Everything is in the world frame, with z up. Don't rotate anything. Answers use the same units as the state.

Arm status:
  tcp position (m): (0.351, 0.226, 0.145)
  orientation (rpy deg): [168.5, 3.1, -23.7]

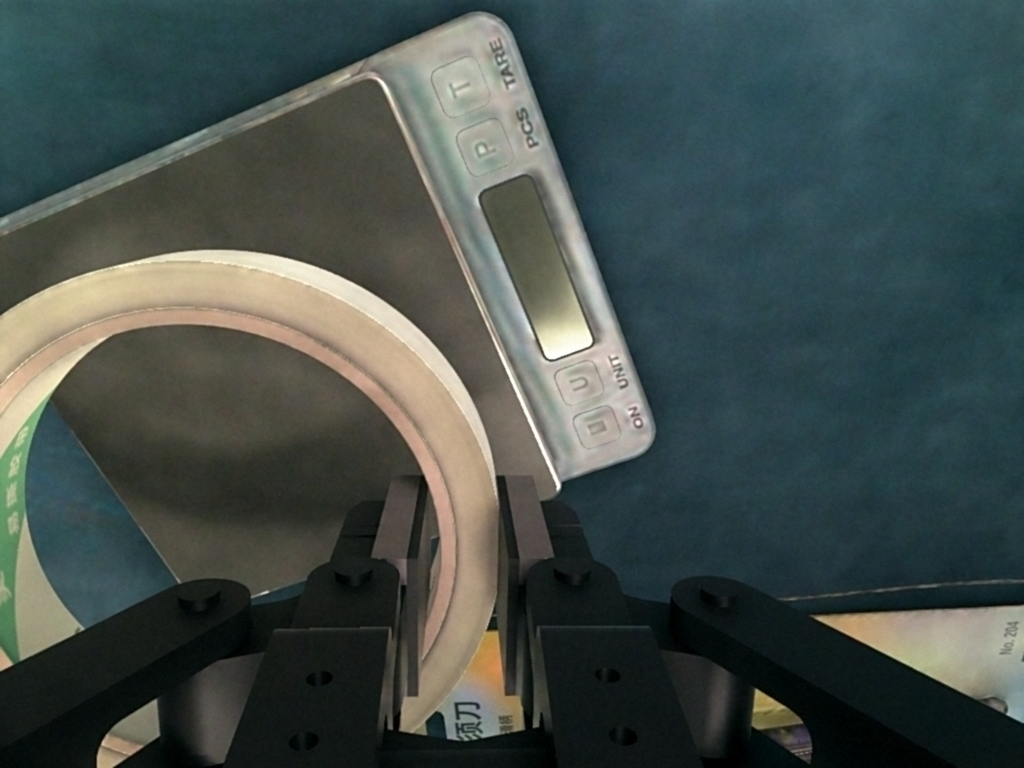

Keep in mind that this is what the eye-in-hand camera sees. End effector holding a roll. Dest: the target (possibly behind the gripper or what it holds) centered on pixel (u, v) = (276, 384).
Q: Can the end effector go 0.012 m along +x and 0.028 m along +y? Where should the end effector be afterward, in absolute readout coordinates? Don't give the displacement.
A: (0.363, 0.254, 0.145)
